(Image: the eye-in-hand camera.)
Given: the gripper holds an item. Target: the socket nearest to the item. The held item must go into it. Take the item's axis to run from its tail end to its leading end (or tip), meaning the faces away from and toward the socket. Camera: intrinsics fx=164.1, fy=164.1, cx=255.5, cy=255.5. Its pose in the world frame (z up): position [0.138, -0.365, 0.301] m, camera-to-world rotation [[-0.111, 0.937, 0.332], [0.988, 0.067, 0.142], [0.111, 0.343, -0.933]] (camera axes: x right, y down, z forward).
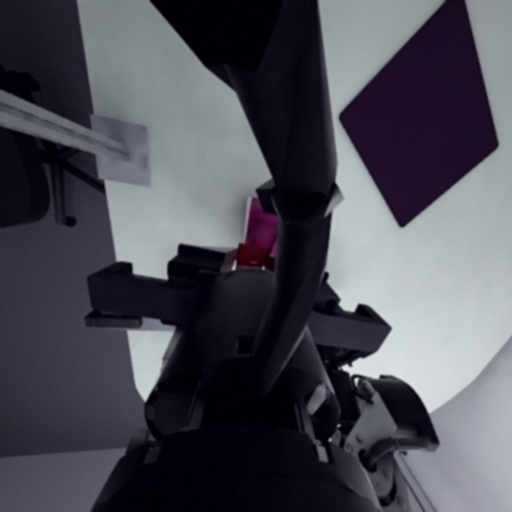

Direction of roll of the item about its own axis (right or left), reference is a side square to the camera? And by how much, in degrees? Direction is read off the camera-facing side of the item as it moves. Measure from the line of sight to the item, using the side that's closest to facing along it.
2° right
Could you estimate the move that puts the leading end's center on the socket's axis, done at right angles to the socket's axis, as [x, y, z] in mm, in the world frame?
[-0.7, 14.3, 2.8]
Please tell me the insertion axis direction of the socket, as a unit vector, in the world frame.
[-0.54, 0.13, -0.83]
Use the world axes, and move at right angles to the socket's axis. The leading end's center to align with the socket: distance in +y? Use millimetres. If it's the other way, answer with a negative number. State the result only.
14.3
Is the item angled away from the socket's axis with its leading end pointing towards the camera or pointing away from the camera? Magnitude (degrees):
15° towards
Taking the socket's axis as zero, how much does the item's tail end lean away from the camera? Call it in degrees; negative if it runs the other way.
15
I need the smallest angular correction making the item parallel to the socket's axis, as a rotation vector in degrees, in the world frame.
[-1, -15, -2]
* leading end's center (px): (250, 255)
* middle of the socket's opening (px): (263, 238)
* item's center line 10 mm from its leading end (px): (249, 263)
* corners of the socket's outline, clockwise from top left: (254, 218), (281, 223), (270, 255), (248, 251)
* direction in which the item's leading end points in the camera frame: [0.13, -0.92, 0.38]
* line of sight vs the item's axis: 68°
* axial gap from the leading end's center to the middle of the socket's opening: 31.0 mm
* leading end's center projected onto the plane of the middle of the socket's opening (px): (253, 238)
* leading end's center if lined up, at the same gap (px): (261, 256)
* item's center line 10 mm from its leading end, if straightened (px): (249, 262)
